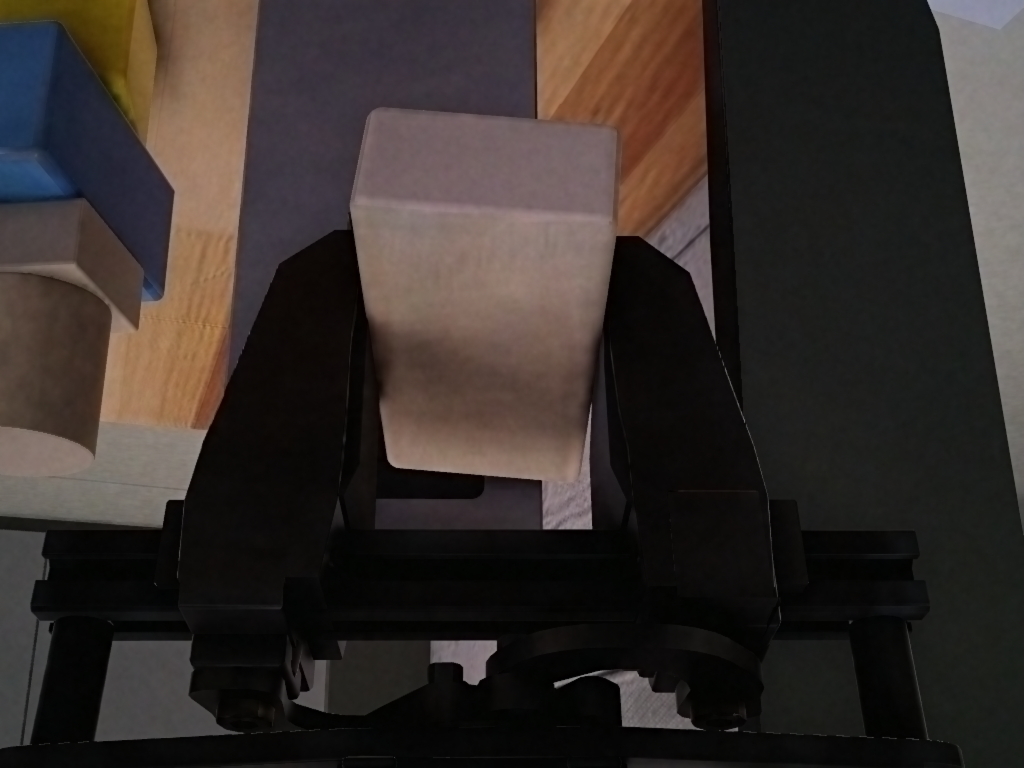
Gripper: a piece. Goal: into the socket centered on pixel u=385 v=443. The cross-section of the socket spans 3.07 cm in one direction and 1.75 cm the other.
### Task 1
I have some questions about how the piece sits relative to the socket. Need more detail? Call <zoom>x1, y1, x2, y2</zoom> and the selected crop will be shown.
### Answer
<zoom>160, 10, 790, 640</zoom>
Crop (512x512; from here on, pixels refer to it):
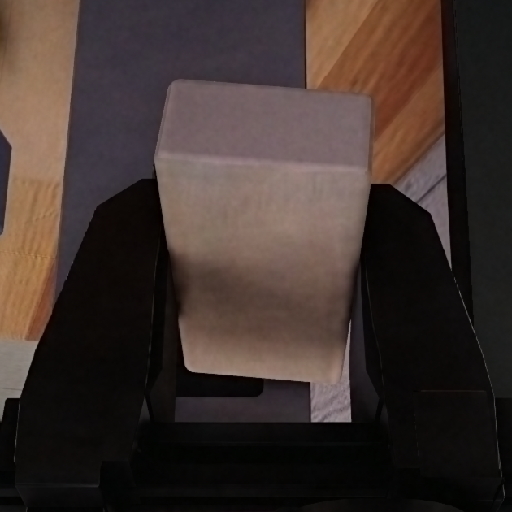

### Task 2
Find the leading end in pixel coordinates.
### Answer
(266, 344)

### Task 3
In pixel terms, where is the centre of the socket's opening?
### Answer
(183, 352)

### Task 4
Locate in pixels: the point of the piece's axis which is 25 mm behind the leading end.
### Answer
(266, 271)

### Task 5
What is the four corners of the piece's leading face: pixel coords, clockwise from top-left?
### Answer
(195, 302), (345, 315), (340, 387), (184, 374)

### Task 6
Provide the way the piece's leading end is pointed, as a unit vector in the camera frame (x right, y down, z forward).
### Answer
[-0.02, 0.52, 0.85]

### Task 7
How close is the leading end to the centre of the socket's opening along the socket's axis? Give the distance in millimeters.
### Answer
2 mm

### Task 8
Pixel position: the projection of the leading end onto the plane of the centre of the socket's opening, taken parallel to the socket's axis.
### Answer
(266, 348)

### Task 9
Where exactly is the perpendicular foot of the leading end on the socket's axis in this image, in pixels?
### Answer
(182, 348)

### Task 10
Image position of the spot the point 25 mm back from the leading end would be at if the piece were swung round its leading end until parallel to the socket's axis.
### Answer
(266, 295)

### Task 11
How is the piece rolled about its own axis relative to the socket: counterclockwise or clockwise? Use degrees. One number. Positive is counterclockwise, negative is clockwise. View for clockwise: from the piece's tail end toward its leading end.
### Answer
-5

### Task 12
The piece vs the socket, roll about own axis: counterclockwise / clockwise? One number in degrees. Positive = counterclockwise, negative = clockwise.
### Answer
-5

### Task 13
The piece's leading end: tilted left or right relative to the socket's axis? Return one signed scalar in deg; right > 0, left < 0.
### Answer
-1

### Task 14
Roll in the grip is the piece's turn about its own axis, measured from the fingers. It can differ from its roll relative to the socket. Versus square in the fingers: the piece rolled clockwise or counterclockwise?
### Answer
Clockwise

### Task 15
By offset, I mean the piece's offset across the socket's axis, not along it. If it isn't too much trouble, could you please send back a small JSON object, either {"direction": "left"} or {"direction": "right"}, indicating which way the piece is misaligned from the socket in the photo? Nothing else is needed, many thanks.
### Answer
{"direction": "right"}

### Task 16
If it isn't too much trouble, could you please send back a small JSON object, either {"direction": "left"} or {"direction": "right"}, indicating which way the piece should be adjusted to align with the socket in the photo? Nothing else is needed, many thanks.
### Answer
{"direction": "left"}

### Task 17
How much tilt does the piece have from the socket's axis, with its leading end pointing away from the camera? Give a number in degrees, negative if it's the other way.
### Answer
-10

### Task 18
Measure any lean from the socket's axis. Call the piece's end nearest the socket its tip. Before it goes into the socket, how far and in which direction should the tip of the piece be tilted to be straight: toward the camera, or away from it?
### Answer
10° away from the camera

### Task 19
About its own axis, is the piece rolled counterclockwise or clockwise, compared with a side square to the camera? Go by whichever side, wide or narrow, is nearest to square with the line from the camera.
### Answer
Clockwise

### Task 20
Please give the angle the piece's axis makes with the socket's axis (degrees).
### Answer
10 degrees
